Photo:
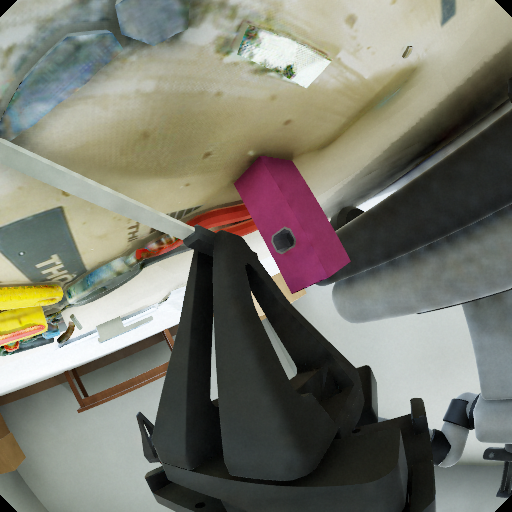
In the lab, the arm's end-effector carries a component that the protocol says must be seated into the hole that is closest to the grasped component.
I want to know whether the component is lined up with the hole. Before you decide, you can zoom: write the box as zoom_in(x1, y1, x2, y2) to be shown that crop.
zoom_in(210, 210, 310, 310)
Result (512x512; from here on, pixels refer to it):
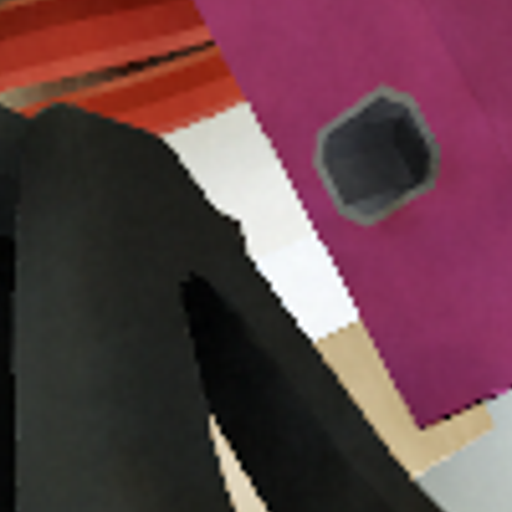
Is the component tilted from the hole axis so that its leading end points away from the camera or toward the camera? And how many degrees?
13° away
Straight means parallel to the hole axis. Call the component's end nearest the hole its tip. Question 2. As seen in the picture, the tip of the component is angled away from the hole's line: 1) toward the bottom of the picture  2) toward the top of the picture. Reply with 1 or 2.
1
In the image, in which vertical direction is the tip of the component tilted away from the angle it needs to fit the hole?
Down
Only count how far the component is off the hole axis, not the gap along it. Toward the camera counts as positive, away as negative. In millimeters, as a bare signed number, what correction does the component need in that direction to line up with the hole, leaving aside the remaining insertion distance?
4.3
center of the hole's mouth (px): (375, 157)
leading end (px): (213, 262)
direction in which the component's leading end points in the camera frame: [0.57, 0.26, 0.78]
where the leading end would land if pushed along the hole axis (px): (357, 211)
